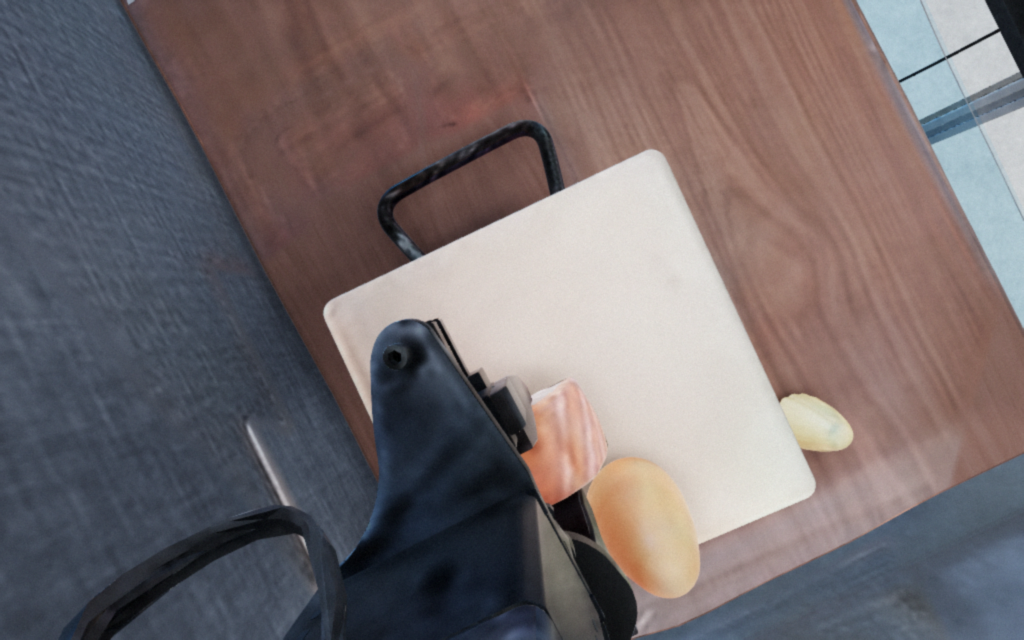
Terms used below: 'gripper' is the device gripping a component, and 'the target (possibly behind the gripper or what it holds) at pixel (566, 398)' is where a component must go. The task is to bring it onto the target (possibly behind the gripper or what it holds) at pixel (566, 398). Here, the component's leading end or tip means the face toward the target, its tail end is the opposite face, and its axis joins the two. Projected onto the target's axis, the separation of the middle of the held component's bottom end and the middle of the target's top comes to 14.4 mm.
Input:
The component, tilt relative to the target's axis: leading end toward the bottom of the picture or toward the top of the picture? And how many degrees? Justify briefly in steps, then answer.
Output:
Leading end at (529, 441)
20 mm back along its center line: (529, 461)
If it were straight, that would be at (530, 461)
The difference has a component of 0.0 px toward the bottom of the picture
At about 3.27 px/mm, that's 0.0 / 3.27 = 0.0 mm
Its tail end leans asin(0.0 / 20) = 0° that way
Answer: 0°

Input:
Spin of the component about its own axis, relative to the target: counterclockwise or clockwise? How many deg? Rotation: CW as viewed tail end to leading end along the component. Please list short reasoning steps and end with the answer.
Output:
Across its leading end, its midline runs from (465, 474) to (593, 409)
Matched to the target, that would run from (464, 470) to (595, 412)
So it's rolled about 3° counterclockwise
Answer: 3° counterclockwise

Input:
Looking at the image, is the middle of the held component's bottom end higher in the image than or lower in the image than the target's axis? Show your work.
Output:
Leading end at (529, 441), target at (566, 398)
Gap along the axis ≈ 14.4 mm
Pushed straight on, it lands at (528, 430)
Its miss has a component of 32.8 px toward the bottom of the picture
Scale that way ≈ 2.61 px/mm
Offset = 32.8 / 2.61 = 12.6 mm
Answer: Lower
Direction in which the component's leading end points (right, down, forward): [0.04, -0.02, 1.00]
